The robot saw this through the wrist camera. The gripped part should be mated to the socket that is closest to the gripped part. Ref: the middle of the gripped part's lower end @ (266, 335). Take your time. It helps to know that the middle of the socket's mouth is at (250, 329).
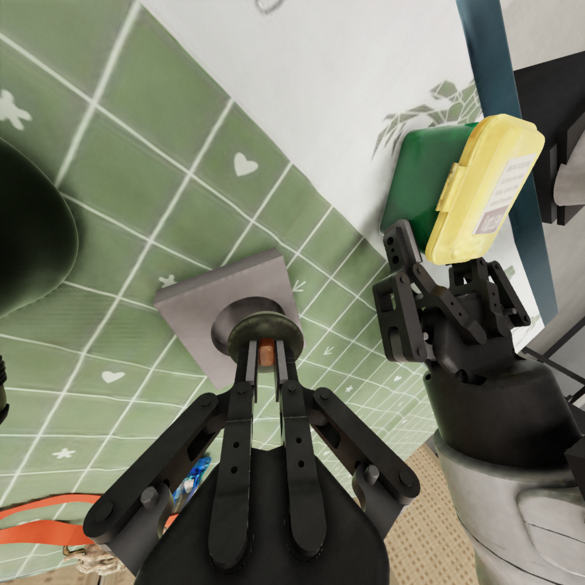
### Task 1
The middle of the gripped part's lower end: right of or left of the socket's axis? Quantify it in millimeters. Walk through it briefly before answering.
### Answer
Leading end at (266, 335), socket at (250, 329)
Gap along the axis ≈ 7.6 mm
Pushed straight in, it lands at (263, 329)
Its miss has a component of 11.9 px right
Scale that way ≈ 1.21 px/mm
Offset = 11.9 / 1.21 = 9.8 mm
Final answer: 9.8 mm right
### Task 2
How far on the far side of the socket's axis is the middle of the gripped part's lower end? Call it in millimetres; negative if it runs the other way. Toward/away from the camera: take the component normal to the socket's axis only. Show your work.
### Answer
Leading end at (266, 335), socket at (250, 329)
Gap along the axis ≈ 7.6 mm
Pushed straight in, it lands at (263, 329)
Its miss has a component of 5.3 px farther from the camera
Scale that way ≈ 0.9 px/mm
Offset = 5.3 / 0.9 = 5.9 mm
Final answer: 5.9
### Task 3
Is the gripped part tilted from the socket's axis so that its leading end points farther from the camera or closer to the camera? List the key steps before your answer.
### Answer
Leading end at (266, 335)
20 mm back along its center line: (266, 352)
If it were straight, that would be at (273, 351)
The difference has a component of 1.4 px closer to the camera
At about 0.92 px/mm, that's 1.4 / 0.92 = 1.5 mm
Its tail end leans asin(1.5 / 20) = 4° that way, so its leading end points farther from the camera
Final answer: farther
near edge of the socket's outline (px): (238, 299)
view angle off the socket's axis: 40 deg
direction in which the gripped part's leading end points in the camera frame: [-0.11, -0.49, 0.87]
